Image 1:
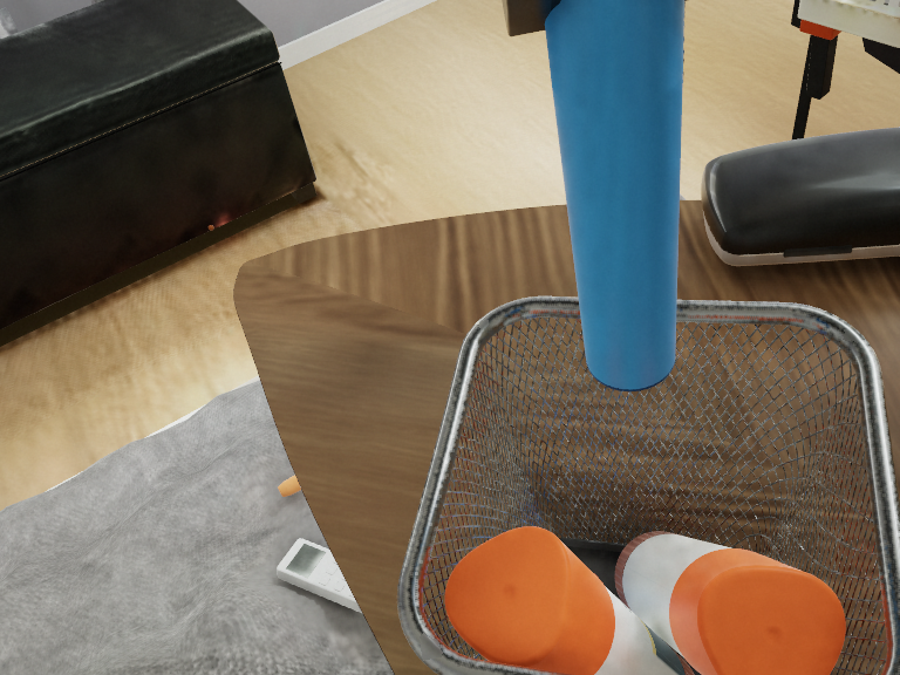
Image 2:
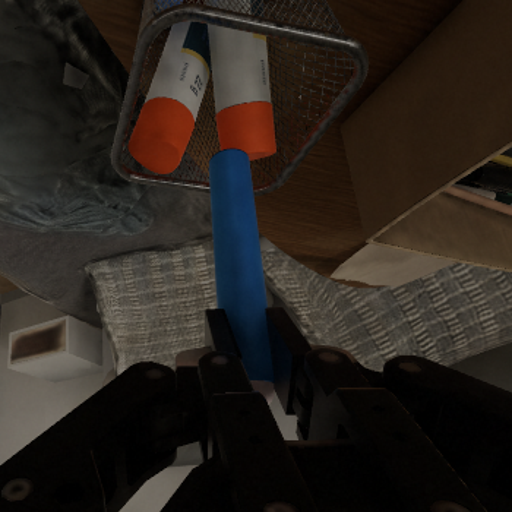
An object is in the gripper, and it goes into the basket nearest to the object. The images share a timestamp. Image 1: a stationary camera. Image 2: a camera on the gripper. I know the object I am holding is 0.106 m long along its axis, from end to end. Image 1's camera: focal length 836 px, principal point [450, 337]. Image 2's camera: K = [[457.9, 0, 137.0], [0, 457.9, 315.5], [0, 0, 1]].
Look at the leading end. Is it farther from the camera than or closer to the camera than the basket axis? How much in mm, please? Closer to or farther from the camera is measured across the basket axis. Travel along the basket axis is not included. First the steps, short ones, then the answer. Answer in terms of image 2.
Image 2: leading end at [228, 162], basket at [224, 125]
Image 1: leading end at [630, 356], basket at [647, 468]
Let g be the gap along the axis, d the offset away from image 2's camera, and s the offset to the right in image 2
s ≈ 0.0 mm
In image 2 it looks 14.8 mm out along the axis: 0.73 g + 0.68 d = 14.8
In image 1 it looks 21.5 mm out along the axis: 0.51 g - 0.79 d + 0.34 s = 21.5
Solving: g = 28.5 mm, d = -8.8 mm
=> Closer, 8.8 mm
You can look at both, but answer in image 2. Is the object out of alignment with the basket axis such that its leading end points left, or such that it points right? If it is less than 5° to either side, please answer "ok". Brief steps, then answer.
Leading end at [228, 162]
50 mm back along its center line: [238, 265]
If it were straight, that would be at [239, 267]
The difference has a component of 1.3 px left
At about 2.66 px/mm, that's 1.3 / 2.66 = 0.5 mm
Its tail end leans asin(0.5 / 50) = 1° that way, so its leading end points right
=> ok
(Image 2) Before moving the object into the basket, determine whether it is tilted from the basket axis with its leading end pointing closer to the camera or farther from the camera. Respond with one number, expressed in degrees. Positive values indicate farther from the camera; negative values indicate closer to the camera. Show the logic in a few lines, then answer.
If it were straight, the object would be seen about 51° from end-on
It's seen about 49° from end-on
Its tail end leans 51 - 49 = 2° closer to the camera, so its leading end points farther from the camera
=> +2
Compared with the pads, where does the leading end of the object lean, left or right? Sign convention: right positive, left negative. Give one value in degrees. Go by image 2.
+1
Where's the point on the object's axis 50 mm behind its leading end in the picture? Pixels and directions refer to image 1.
[619, 148]
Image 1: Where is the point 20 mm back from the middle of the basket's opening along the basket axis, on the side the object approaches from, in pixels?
[647, 415]
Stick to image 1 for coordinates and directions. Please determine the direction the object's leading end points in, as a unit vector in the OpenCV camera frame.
[0.19, 0.65, 0.73]
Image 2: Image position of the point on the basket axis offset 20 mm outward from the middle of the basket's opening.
[228, 160]
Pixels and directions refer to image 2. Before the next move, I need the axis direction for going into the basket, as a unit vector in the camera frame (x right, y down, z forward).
[-0.01, -0.93, 0.37]
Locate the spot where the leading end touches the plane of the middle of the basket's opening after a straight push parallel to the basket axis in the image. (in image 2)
[223, 111]
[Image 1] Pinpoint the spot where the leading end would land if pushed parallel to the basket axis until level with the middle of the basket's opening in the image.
[631, 436]
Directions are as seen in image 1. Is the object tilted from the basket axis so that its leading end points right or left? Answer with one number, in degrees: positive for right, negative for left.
+1
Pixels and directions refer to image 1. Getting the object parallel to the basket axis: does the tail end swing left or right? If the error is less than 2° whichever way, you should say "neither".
neither
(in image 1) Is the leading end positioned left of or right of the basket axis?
Left
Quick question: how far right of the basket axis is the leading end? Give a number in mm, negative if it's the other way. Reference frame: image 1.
-3.3
